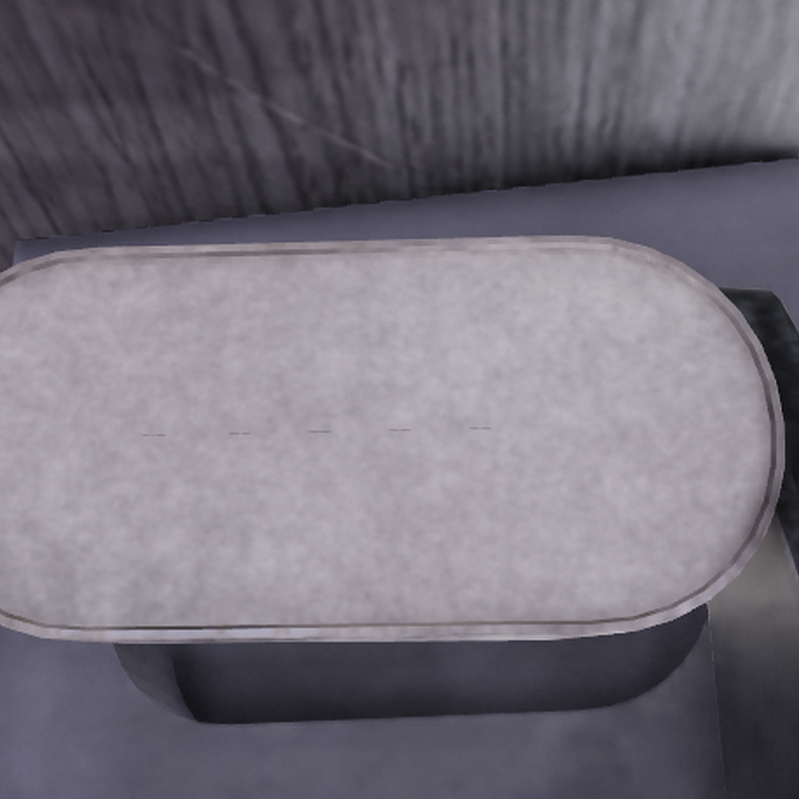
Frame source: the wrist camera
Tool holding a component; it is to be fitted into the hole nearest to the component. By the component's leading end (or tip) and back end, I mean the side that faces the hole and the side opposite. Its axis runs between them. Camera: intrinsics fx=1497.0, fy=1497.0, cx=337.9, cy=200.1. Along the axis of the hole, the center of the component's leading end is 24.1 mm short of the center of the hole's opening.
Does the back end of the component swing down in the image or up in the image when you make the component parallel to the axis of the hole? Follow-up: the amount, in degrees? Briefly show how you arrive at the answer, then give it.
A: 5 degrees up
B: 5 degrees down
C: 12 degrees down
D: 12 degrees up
Leading end at [355, 486]
30 mm back along its center line: [340, 451]
If it were straight, that would be at [287, 384]
The difference has a component of 66.9 px down in the image
At about 10.54 px/mm, that's 66.9 / 10.54 = 6.3 mm
Its back end leans asin(6.3 / 30) = 12° that way, so its leading end points up in the image
=> D
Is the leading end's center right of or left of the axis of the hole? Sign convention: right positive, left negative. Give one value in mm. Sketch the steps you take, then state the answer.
Leading end at [355, 486], hole at [397, 570]
Gap along the axis ≈ 24.1 mm
Pushed straight in, it lands at [396, 548]
Its miss has a component of 1.2 px left
Scale that way ≈ 8.14 px/mm
Offset = 1.2 / 8.14 = 0.1 mm
=> -0.1
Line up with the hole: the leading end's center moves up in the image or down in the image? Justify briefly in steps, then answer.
Leading end at [355, 486], hole at [397, 570]
Gap along the axis ≈ 24.1 mm
Pushed straight in, it lands at [396, 548]
Its miss has a component of 22.2 px up in the image
Scale that way ≈ 8.18 px/mm
Offset = 22.2 / 8.18 = 2.7 mm
=> down
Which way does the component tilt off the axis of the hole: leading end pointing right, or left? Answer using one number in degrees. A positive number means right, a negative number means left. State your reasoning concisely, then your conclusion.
Leading end at [355, 486]
30 mm back along its center line: [340, 451]
If it were straight, that would be at [287, 384]
The difference has a component of 51.6 px right
At about 10.89 px/mm, that's 51.6 / 10.89 = 4.7 mm
Its back end leans asin(4.7 / 30) = 9° that way, so its leading end points left
=> -9
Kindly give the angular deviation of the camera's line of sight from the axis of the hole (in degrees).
18 degrees
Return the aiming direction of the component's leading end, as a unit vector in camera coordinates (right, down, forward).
[0.05, 0.29, 0.96]
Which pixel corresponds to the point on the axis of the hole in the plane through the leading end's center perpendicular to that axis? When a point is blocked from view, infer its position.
[356, 511]
